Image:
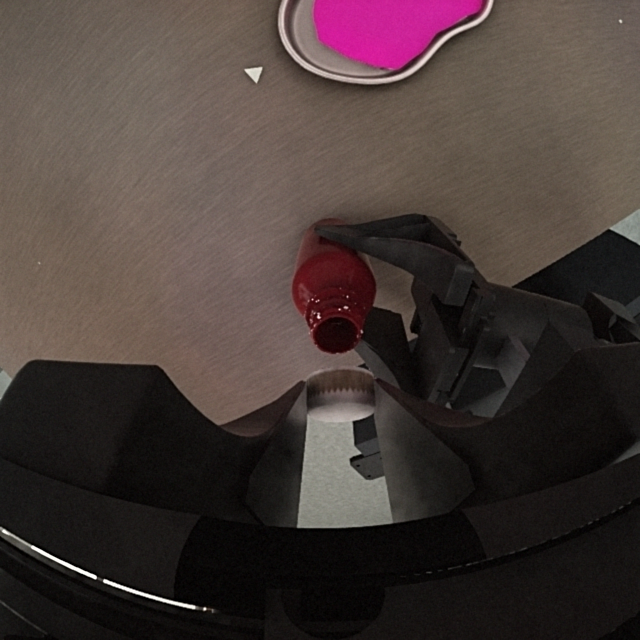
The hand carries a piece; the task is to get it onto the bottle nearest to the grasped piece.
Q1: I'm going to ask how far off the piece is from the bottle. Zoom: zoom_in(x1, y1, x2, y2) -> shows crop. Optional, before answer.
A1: zoom_in(260, 300, 420, 460)
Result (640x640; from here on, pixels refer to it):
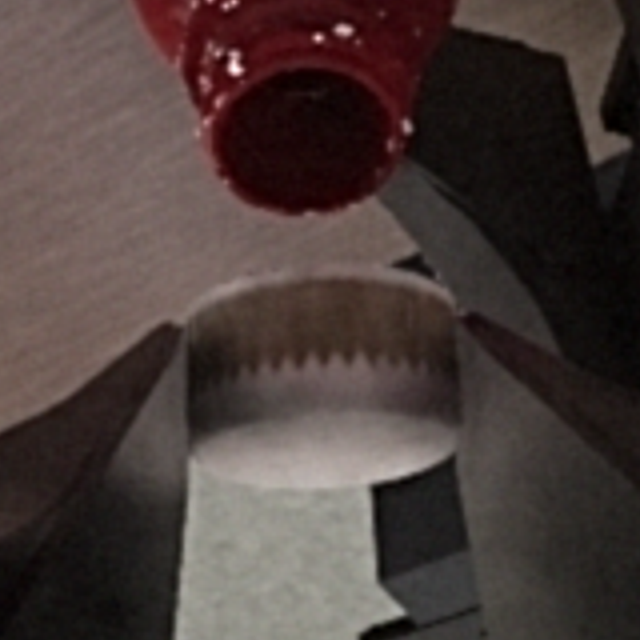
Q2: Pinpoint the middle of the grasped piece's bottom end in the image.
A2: (319, 321)
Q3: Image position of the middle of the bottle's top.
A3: (307, 141)
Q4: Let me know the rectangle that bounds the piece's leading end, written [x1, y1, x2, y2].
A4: [180, 261, 457, 371]
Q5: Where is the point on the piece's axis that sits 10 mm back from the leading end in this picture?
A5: (324, 407)
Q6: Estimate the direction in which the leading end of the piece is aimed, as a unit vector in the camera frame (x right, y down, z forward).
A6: [-0.03, -0.83, 0.56]
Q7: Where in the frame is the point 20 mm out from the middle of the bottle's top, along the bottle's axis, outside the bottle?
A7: (313, 243)
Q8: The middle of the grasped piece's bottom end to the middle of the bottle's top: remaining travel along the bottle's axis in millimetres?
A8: 27 mm
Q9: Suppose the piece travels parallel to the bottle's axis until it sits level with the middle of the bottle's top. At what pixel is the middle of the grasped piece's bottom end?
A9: (311, 175)
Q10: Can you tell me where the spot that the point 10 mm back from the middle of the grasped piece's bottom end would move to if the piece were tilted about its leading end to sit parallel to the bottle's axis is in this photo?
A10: (322, 386)
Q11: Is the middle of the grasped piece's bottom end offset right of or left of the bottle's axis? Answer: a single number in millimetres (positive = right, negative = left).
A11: 0
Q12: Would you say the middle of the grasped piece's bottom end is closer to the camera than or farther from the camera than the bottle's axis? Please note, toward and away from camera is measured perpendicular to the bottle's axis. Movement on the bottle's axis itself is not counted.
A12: Farther
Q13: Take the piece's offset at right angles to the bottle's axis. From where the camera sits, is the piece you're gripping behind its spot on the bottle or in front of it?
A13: Behind
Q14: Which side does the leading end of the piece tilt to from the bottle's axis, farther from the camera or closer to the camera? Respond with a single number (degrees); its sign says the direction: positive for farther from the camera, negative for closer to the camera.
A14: -24
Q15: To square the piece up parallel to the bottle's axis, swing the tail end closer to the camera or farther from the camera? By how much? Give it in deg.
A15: 24° closer
